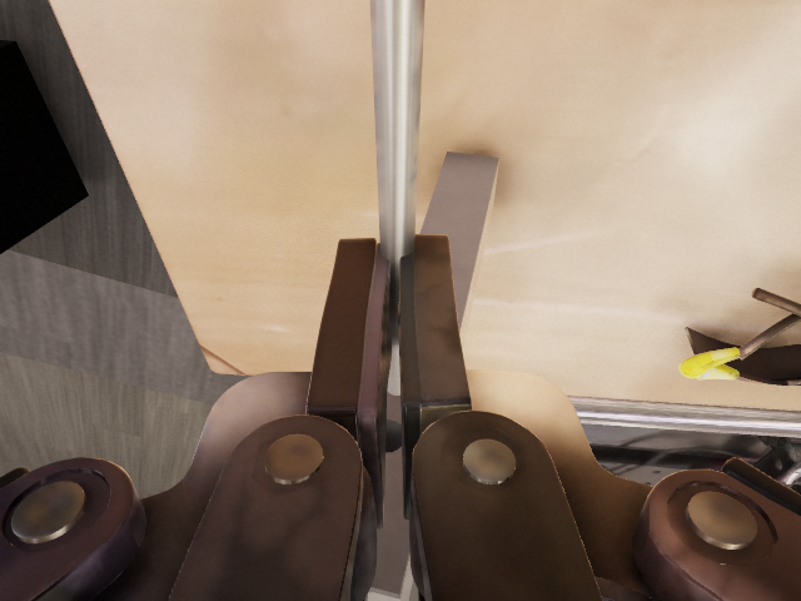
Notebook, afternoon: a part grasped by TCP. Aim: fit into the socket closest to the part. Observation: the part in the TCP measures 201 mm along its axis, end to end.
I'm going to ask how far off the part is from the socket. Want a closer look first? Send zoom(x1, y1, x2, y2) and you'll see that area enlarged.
zoom(310, 310, 520, 520)
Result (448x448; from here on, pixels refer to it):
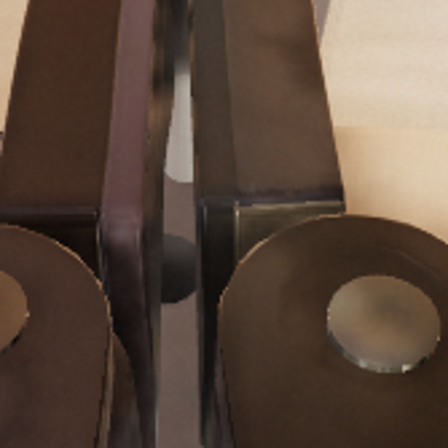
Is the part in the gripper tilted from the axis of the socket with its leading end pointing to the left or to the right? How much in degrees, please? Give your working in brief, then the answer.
Leading end at [186, 163]
20 mm back along its center line: [180, 39]
If it were straight, that would be at [179, 27]
The difference has a component of 0.3 px to the right
At about 12.55 px/mm, that's 0.3 / 12.55 = 0.0 mm
Its back end leans asin(0.0 / 20) = 0° that way
Answer: 0°
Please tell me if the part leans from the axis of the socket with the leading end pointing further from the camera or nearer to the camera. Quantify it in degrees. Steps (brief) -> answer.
Leading end at [186, 163]
20 mm back along its center line: [180, 39]
If it were straight, that would be at [179, 27]
The difference has a component of 11.8 px nearer to the camera
At about 9.82 px/mm, that's 11.8 / 9.82 = 1.2 mm
Its back end leans asin(1.2 / 20) = 3° that way, so its leading end points further from the camera
Answer: further, 3°
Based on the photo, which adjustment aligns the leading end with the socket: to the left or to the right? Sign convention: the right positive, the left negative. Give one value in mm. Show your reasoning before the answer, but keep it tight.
Leading end at [186, 163], socket at [164, 267]
Gap along the axis ≈ 19.6 mm
Pushed straight in, it lands at [191, 266]
Its miss has a component of 26.6 px to the right
Scale that way ≈ 9.62 px/mm
Offset = 26.6 / 9.62 = 2.8 mm
Answer: -2.8
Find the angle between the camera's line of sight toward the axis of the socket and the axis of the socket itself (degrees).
28°
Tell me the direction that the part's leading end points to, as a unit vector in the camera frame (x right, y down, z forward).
[0.02, 0.61, 0.79]
